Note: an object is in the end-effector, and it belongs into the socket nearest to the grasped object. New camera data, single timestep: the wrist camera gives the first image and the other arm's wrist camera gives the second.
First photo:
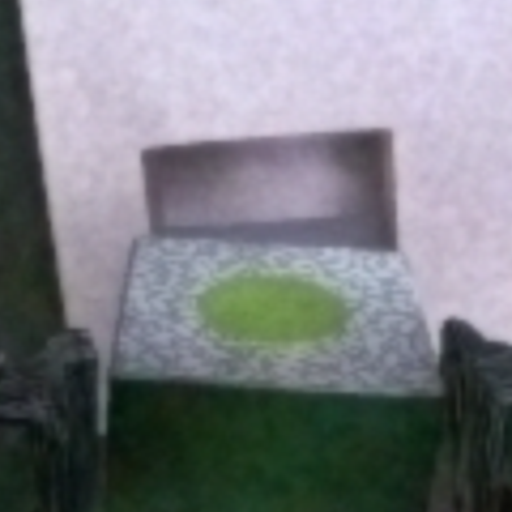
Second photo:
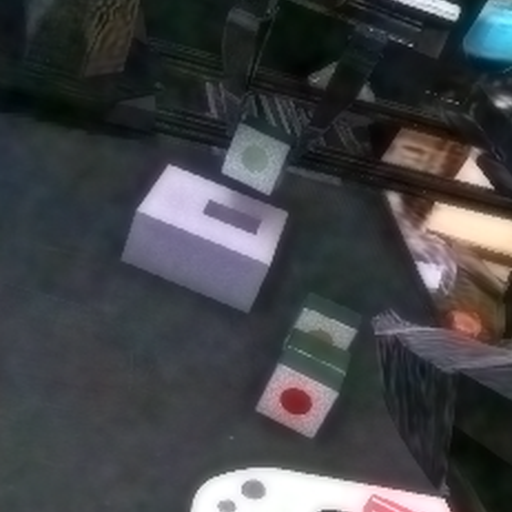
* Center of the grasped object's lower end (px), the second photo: (249,180)
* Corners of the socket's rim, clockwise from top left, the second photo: (209,199), (261,220), (255,235), (201,213)
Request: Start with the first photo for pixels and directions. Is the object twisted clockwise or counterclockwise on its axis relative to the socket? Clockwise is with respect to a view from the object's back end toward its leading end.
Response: Clockwise
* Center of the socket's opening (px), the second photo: (232,216)
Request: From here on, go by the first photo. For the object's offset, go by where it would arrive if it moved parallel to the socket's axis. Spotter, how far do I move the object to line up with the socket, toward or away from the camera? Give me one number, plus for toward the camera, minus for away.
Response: +3.5 mm
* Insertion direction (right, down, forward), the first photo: [-0.03, -0.32, 0.95]
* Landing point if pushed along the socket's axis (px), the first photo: (262,228)
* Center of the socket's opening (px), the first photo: (271,207)
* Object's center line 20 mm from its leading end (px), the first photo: (266,384)
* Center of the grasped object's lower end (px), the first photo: (264,309)
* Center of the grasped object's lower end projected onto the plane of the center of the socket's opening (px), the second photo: (235,215)
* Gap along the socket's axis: 29.0 mm
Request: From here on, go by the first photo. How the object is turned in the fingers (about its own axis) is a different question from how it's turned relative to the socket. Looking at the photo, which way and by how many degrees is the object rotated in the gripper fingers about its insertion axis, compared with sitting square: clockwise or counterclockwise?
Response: clockwise, 3.9°
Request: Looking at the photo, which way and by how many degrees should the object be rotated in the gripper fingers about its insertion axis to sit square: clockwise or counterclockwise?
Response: counterclockwise, 3.9°
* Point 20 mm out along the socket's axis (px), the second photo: (241,192)
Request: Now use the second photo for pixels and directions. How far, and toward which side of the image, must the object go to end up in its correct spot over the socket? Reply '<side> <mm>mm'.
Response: left 1.8mm
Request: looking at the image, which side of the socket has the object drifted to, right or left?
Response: right
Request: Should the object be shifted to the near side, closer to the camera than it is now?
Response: Yes
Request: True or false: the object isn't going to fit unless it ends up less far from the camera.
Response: True
